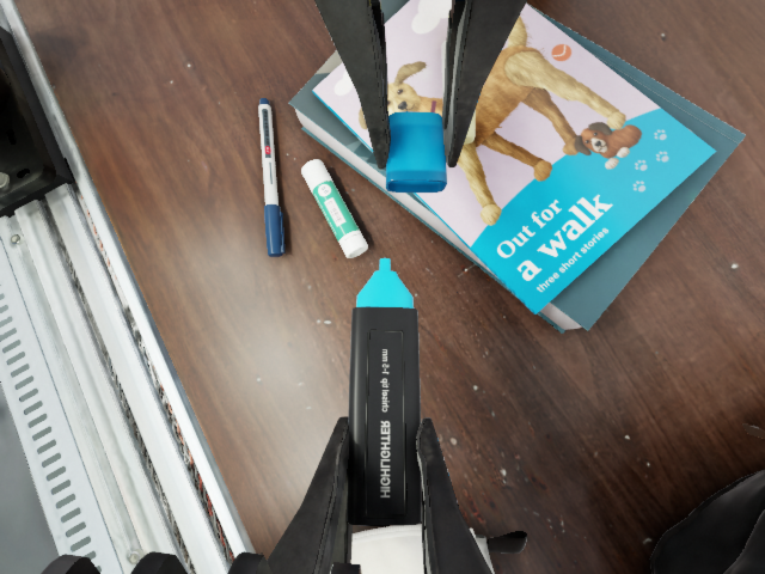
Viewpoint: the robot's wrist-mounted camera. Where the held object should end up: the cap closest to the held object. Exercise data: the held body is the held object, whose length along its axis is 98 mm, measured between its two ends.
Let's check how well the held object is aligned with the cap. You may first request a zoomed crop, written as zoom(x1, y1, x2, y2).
zoom(260, 120, 480, 340)
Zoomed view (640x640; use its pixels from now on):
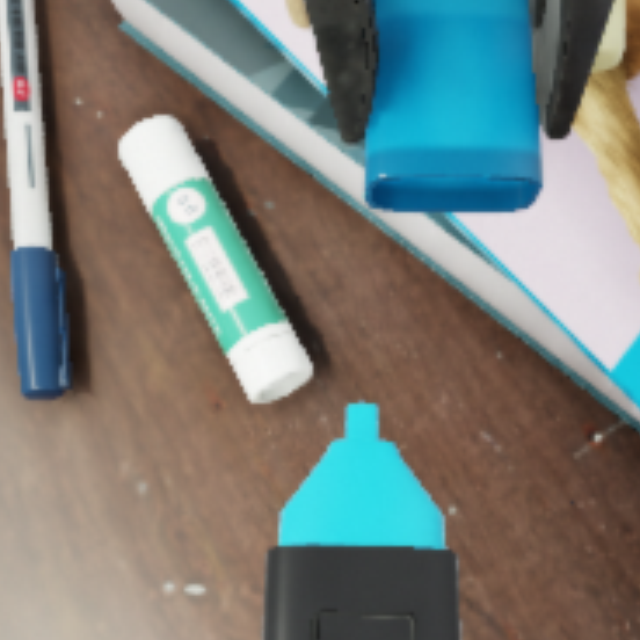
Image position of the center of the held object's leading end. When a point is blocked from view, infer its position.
[362, 402]
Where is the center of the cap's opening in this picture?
[452, 194]
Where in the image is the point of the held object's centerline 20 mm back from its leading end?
[361, 525]
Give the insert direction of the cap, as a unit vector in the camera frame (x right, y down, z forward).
[-0.01, -0.99, 0.14]
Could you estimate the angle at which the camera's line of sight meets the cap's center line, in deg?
66
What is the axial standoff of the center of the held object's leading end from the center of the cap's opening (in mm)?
31.4
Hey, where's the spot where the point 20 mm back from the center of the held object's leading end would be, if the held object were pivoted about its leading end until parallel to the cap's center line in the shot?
[363, 533]
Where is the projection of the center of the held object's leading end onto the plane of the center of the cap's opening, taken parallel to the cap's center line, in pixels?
[360, 205]
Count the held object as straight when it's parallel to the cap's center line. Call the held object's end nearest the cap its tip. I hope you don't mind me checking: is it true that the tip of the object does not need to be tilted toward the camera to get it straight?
No
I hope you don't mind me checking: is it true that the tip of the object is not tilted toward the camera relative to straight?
Yes
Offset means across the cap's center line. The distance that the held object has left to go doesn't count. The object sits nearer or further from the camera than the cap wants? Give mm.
Further, 2.8 mm.
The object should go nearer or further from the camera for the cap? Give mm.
Nearer, 2.8 mm.
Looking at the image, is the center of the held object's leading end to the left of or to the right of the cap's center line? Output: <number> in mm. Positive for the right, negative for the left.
-14.2
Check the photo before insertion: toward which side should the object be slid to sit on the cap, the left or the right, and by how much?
The right, 14.2 mm
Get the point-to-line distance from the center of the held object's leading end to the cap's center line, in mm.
14.5
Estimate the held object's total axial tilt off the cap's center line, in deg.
16
